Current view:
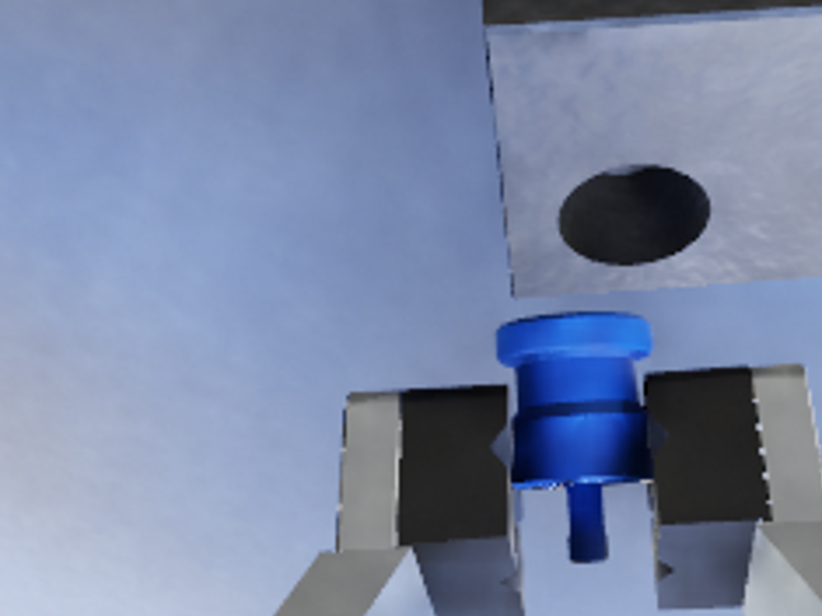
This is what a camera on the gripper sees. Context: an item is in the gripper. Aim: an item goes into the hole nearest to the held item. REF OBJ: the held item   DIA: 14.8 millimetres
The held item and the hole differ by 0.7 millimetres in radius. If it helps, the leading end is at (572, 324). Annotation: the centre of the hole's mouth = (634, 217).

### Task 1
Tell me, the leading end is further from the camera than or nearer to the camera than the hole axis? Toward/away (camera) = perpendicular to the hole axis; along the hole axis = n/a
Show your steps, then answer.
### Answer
Leading end at (572, 324), hole at (634, 217)
Gap along the axis ≈ 16.9 mm
Pushed straight in, it lands at (560, 188)
Its miss has a component of 37.2 px nearer to the camera
Scale that way ≈ 6.46 px/mm
Offset = 37.2 / 6.46 = 5.8 mm
So: Nearer

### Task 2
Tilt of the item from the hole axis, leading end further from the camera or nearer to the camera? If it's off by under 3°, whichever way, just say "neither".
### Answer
Nearer

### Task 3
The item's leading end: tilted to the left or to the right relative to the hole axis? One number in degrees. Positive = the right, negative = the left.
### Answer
+3

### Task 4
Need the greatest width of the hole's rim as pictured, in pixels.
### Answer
154 px

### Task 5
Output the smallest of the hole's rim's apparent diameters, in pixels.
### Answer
99 px

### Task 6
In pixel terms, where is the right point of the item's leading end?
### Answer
(650, 318)

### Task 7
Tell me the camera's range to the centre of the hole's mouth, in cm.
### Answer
13.8 cm

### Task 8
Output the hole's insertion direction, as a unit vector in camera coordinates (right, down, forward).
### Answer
[-0.09, -0.85, 0.52]
